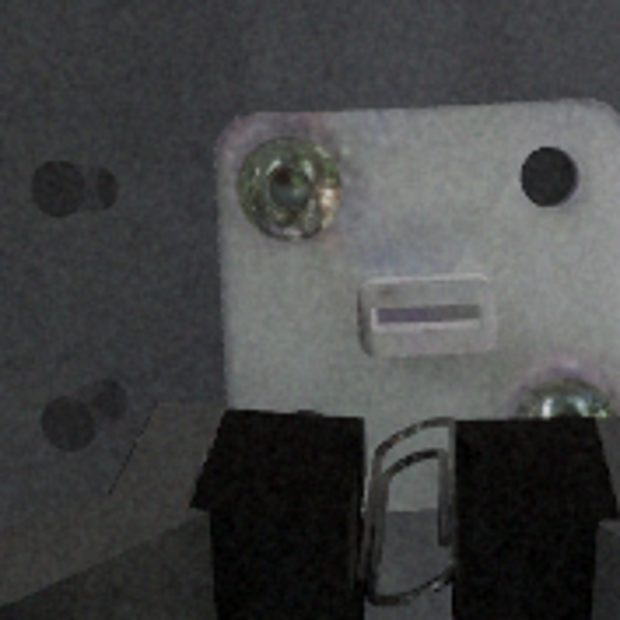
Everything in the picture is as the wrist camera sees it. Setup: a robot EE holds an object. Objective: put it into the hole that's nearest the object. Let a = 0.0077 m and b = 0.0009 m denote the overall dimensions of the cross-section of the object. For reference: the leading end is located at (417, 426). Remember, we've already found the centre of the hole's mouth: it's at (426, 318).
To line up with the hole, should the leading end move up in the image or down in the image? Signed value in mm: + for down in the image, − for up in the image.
-9.1
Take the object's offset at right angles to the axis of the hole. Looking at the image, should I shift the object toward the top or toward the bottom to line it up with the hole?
Shift it toward the top of the image.
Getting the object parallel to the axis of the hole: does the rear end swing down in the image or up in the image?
up
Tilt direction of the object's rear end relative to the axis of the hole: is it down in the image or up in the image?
down
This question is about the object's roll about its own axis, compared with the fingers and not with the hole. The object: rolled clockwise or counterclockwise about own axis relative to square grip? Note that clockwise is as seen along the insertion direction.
counterclockwise
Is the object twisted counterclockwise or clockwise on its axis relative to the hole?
counterclockwise
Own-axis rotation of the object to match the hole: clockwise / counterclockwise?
clockwise
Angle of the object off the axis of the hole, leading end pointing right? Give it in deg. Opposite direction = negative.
0
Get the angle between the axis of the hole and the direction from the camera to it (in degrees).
7
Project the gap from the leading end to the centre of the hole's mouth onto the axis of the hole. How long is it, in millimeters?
Unclear when looking along the axis: probably 0 to 9 mm. A look from the side would settle it.
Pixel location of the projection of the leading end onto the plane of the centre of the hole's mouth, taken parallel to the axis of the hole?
(418, 413)
